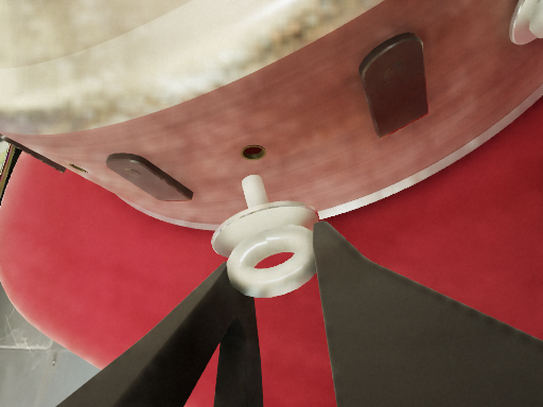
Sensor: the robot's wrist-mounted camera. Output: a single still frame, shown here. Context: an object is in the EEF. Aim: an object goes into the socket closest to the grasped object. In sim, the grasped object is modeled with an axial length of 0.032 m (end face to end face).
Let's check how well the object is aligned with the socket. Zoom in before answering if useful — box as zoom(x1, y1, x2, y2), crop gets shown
zoom(120, 110, 360, 350)
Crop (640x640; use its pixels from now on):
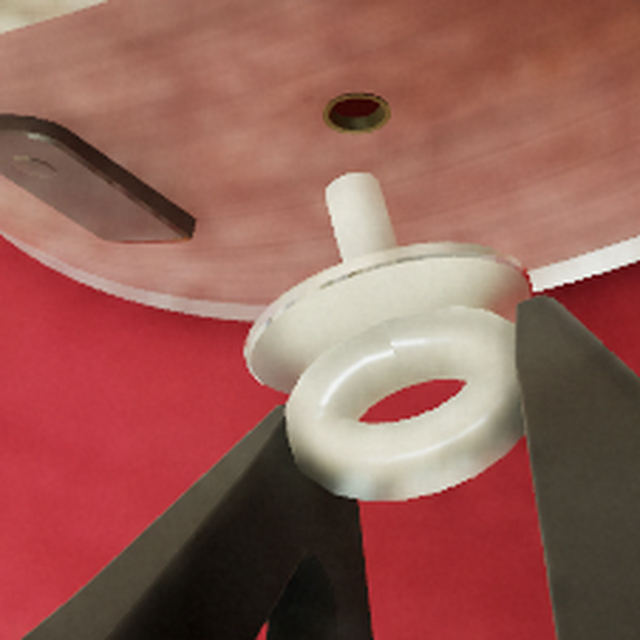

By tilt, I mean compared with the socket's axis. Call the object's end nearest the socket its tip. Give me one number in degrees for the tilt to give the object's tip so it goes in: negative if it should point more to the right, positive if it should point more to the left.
-11.0°

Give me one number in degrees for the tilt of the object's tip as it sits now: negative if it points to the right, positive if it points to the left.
+11.0°

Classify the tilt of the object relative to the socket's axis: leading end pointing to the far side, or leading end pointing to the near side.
far side

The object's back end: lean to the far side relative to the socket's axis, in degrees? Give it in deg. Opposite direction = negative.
-3.5

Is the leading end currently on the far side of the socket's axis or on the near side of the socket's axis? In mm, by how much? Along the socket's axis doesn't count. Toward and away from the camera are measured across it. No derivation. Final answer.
8.0 mm to the near side

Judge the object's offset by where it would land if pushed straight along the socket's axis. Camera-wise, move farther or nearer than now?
Farther
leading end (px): (351, 189)
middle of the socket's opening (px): (356, 115)
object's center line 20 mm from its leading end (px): (402, 366)
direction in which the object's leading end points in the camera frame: [-0.26, -0.84, 0.48]
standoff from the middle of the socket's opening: 14.5 mm
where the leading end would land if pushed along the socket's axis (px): (346, 73)
